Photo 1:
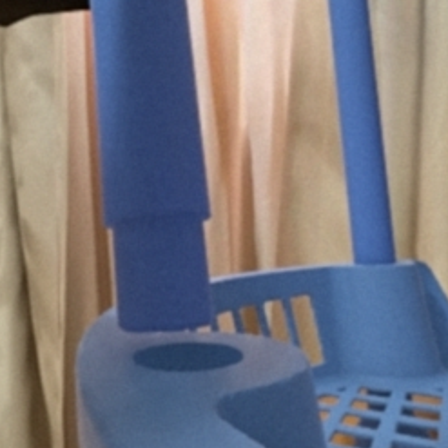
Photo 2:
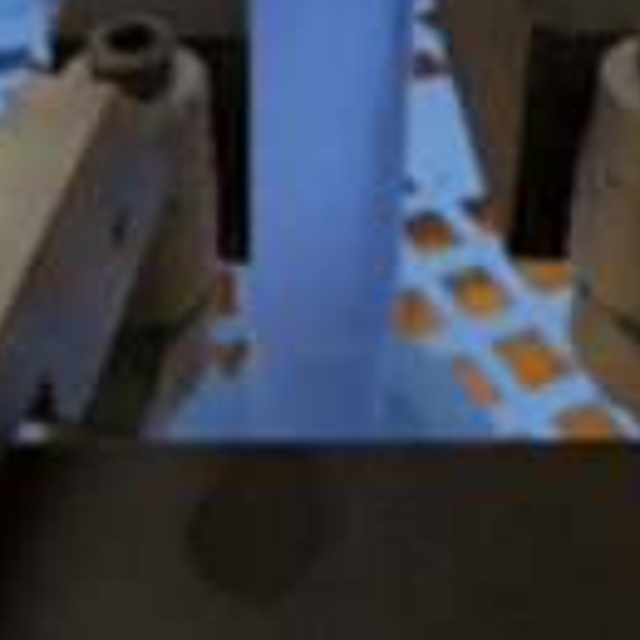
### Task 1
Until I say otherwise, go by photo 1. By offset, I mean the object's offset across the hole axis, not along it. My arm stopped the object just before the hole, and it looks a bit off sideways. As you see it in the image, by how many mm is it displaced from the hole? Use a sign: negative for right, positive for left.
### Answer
+3 mm
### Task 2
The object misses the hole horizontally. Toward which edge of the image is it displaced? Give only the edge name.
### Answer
left
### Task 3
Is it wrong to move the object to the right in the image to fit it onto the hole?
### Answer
No
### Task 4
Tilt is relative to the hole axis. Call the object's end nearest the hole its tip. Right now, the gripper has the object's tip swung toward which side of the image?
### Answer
Right
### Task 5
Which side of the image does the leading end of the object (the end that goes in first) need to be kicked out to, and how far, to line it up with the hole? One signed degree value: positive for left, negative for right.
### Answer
2°
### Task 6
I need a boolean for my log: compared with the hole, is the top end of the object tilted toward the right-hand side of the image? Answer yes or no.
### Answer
no
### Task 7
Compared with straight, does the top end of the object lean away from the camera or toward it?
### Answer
away
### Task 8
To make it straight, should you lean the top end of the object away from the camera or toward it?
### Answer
toward
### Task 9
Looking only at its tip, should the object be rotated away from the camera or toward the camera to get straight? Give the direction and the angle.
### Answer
Away from the camera, 7°
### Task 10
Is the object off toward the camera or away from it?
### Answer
away
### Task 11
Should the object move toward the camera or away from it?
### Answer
toward
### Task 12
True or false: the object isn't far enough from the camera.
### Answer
False
